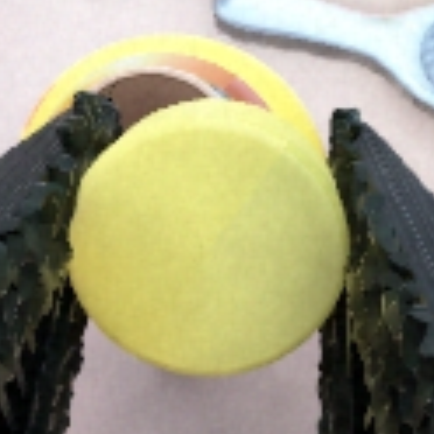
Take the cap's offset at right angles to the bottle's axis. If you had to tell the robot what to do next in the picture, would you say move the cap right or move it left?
I'd say move it left.
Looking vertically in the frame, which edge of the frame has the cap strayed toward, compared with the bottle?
The bottom edge
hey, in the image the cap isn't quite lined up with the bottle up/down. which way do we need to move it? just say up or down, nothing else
up
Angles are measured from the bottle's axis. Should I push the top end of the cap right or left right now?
Right
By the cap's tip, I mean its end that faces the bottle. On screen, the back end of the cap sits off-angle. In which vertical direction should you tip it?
Up
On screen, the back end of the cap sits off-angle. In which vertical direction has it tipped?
Down
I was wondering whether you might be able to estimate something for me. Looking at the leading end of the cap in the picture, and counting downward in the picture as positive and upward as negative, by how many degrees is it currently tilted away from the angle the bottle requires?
-15°
